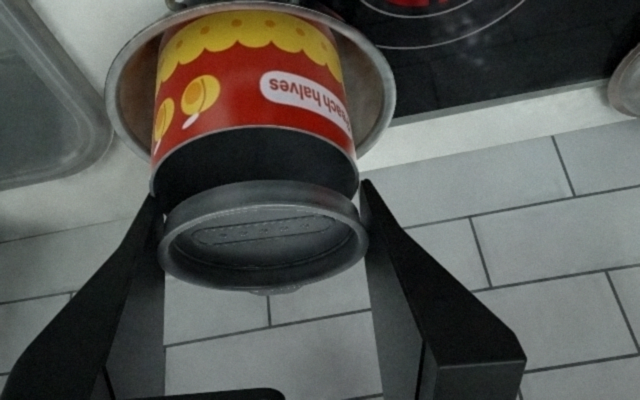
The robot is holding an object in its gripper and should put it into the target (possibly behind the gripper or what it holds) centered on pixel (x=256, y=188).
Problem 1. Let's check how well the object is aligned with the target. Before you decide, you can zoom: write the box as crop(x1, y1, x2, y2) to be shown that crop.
crop(90, 10, 460, 380)
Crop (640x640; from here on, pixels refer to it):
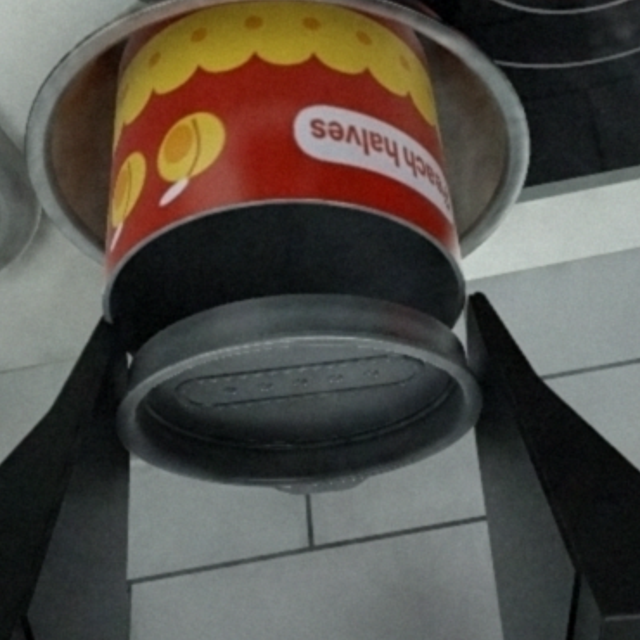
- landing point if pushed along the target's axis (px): [297, 332]
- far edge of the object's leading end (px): [303, 438]
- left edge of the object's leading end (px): [129, 385]
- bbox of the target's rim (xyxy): [110, 200, 457, 391]
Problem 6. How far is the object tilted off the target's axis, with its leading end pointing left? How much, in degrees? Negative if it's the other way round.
-0.4
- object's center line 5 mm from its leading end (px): [301, 399]
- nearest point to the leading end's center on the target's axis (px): [291, 351]
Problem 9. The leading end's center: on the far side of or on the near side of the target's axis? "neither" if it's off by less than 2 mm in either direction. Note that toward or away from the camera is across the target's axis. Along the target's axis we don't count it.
far side
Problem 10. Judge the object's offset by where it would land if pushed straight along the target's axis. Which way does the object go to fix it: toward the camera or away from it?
Toward the camera, 8 mm.
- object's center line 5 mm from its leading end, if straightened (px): [301, 398]
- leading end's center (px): [299, 374]
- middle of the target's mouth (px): [288, 309]
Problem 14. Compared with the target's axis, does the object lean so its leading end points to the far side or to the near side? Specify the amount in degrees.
3.6° to the near side
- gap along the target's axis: 9 mm
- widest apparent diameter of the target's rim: 348 px
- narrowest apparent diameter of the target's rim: 190 px
